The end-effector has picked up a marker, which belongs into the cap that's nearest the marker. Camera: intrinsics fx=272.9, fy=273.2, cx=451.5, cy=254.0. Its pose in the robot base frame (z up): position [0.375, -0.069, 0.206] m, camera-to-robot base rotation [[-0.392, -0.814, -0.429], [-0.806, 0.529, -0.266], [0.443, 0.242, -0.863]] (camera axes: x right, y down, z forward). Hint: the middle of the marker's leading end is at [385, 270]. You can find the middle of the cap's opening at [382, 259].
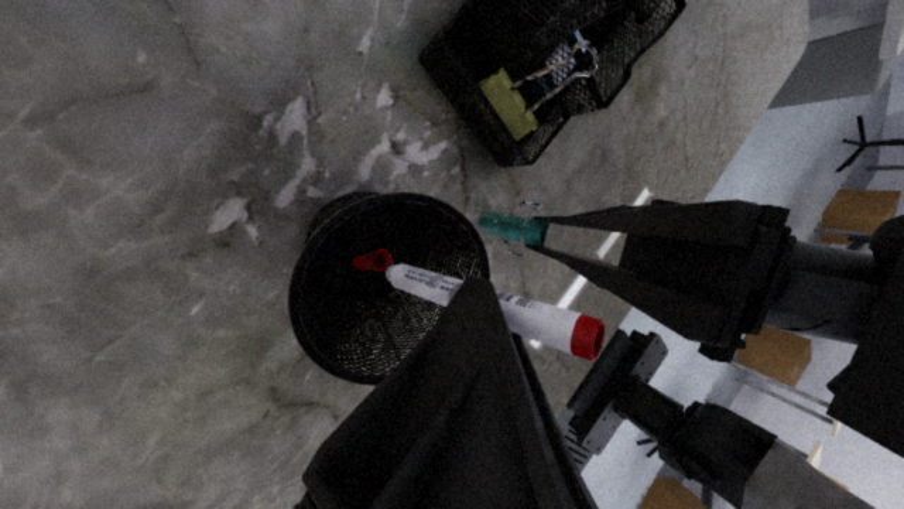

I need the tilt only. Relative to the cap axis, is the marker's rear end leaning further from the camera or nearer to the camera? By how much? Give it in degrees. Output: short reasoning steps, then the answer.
Leading end at [385, 270]
50 mm back along its center line: [444, 290]
If it were straight, that would be at [441, 266]
The difference has a component of 1.9 px further from the camera
At about 1.57 px/mm, that's 1.9 / 1.57 = 1.2 mm
Its rear end leans asin(1.2 / 50) = 1° that way, so its leading end points nearer to the camera
So: further, 1 deg
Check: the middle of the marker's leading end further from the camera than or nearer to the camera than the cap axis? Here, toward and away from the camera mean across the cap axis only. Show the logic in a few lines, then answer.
Leading end at [385, 270], cap at [382, 259]
Gap along the axis ≈ 10.5 mm
Pushed straight in, it lands at [376, 271]
Its miss has a component of 7.9 px nearer to the camera
Scale that way ≈ 1.42 px/mm
Offset = 7.9 / 1.42 = 5.6 mm
So: nearer
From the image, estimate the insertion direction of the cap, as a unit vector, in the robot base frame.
[-0.10, 0.42, -0.90]
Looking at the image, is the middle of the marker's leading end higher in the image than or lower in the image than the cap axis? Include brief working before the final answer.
Leading end at [385, 270], cap at [382, 259]
Gap along the axis ≈ 10.5 mm
Pushed straight in, it lands at [376, 271]
Its miss has a component of 11.1 px toward the bottom of the picture
Scale that way ≈ 1.59 px/mm
Offset = 11.1 / 1.59 = 7.0 mm
So: lower
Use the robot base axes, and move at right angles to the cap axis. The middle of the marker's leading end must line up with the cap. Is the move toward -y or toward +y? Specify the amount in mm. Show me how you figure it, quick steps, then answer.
Move toward the bottom of the picture ≈ -7.0 mm, along [-0.85, 0.44, 0.30]
Move further from the camera ≈ 5.6 mm, along [-0.52, -0.79, -0.32]
y: -7.0 × 0.44 + 5.6 × -0.79 = -7.5 mm
So: -y, 7.5 mm
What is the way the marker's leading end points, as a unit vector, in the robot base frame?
[0.11, 0.33, -0.94]
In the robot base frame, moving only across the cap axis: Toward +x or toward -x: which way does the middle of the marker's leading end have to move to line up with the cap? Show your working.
Move toward the bottom of the picture ≈ -7.0 mm, along [-0.85, 0.44, 0.30]
Move further from the camera ≈ 5.6 mm, along [-0.52, -0.79, -0.32]
x: -7.0 × -0.85 + 5.6 × -0.52 = 3.0 mm
So: +x
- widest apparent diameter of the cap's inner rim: 20 px
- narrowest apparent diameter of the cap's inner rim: 17 px
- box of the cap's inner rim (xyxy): [373, 250, 391, 269]
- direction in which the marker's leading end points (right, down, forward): [-0.73, -0.14, 0.67]
